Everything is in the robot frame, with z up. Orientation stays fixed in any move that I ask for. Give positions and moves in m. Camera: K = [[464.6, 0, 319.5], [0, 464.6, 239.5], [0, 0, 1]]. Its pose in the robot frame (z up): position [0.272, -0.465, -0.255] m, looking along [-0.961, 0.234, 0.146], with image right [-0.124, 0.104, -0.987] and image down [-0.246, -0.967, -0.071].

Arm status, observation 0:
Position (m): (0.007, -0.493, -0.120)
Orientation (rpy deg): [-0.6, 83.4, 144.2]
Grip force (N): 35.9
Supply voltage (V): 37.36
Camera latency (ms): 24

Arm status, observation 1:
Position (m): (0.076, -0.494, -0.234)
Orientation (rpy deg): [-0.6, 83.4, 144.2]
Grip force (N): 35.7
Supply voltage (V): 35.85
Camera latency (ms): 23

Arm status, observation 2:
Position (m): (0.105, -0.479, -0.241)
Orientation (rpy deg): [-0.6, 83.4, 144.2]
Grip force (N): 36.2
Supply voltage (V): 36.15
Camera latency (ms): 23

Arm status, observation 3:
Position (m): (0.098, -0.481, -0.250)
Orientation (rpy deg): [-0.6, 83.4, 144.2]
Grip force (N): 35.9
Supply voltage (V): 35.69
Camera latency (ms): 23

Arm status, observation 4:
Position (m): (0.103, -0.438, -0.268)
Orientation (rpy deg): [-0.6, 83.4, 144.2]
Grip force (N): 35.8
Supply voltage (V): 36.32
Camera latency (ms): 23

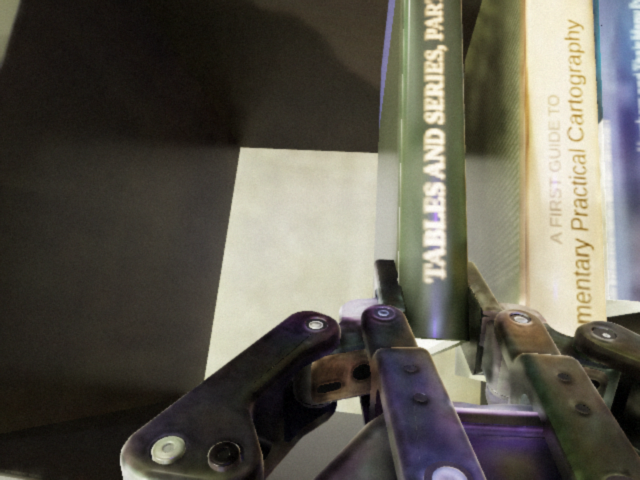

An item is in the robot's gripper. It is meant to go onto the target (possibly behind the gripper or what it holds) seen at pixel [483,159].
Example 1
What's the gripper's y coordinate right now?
-0.438 m

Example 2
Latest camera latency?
23 ms

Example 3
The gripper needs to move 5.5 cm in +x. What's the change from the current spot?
(0.055, 0.000, 0.000)
